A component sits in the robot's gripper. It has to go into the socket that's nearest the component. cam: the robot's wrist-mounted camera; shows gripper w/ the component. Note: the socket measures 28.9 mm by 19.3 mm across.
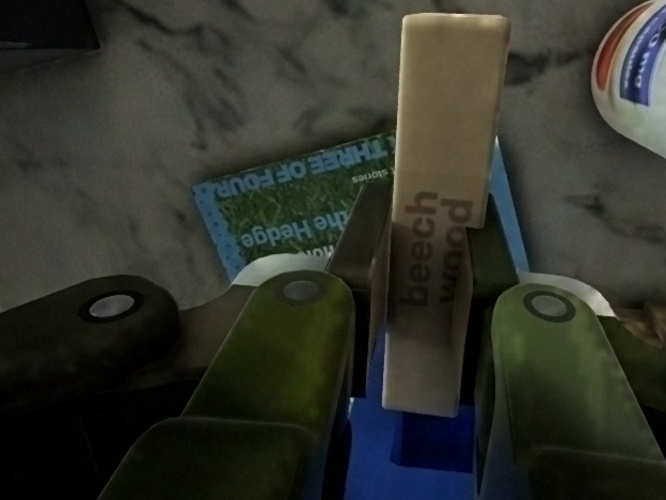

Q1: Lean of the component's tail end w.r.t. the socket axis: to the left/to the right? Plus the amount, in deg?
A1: Right, 1 degree
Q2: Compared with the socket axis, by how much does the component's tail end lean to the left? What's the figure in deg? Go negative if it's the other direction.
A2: -1
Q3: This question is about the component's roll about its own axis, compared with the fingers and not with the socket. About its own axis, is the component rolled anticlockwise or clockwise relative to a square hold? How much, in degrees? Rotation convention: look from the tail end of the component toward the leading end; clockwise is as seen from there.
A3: Clockwise, 5 degrees
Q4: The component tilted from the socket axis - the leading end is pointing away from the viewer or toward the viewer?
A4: Away
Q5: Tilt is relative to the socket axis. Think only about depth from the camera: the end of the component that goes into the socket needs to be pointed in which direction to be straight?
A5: Toward the camera
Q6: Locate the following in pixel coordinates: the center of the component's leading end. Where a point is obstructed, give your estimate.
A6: (425, 371)
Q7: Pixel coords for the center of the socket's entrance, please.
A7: (438, 417)
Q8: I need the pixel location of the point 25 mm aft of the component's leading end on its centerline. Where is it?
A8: (431, 274)
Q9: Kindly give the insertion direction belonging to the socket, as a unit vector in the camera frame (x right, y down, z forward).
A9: [-0.02, 0.95, 0.30]
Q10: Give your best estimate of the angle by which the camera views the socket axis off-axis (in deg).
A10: 48 degrees
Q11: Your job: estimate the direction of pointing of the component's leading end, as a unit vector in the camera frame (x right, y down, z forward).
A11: [-0.03, 0.92, 0.38]
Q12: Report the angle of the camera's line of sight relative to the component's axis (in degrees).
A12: 48 degrees
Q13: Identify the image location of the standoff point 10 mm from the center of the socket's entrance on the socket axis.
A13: (441, 381)
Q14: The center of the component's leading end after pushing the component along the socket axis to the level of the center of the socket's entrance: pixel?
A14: (423, 416)
